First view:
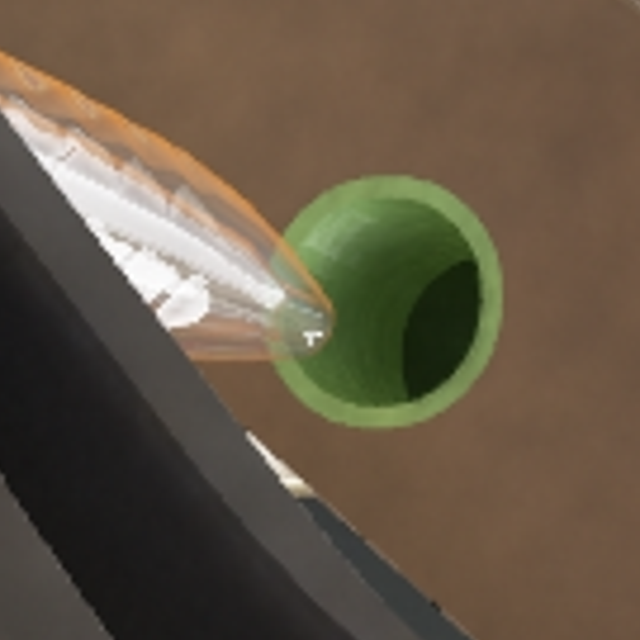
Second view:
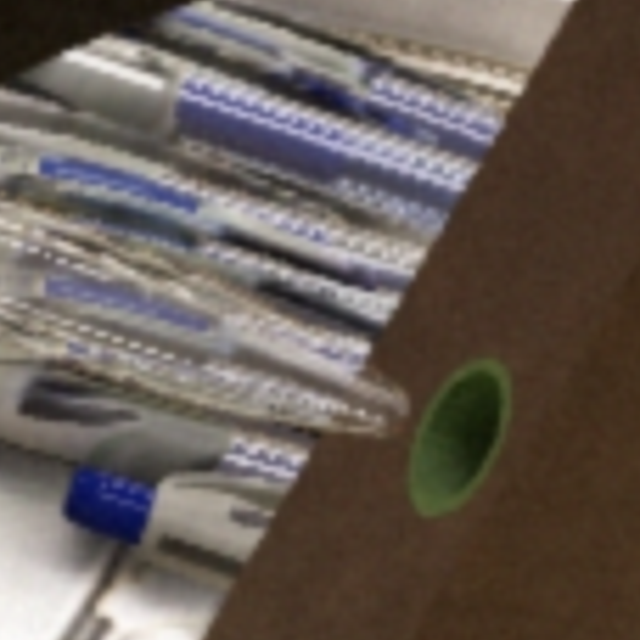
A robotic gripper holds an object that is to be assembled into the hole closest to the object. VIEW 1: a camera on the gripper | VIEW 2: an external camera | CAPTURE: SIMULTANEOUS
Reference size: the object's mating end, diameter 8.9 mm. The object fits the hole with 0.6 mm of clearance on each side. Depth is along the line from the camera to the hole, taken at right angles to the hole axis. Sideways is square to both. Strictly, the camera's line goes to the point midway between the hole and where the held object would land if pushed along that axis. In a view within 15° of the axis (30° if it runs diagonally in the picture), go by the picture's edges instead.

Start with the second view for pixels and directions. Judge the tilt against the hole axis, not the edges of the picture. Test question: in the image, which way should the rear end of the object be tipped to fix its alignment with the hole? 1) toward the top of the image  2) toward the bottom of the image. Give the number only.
1
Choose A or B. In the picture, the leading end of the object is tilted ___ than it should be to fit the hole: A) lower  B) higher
B
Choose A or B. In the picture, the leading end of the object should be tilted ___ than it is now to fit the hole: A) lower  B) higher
A
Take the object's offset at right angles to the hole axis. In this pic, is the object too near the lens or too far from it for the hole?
Too near
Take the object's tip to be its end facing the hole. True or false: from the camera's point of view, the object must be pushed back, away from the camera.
True
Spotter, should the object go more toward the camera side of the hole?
No
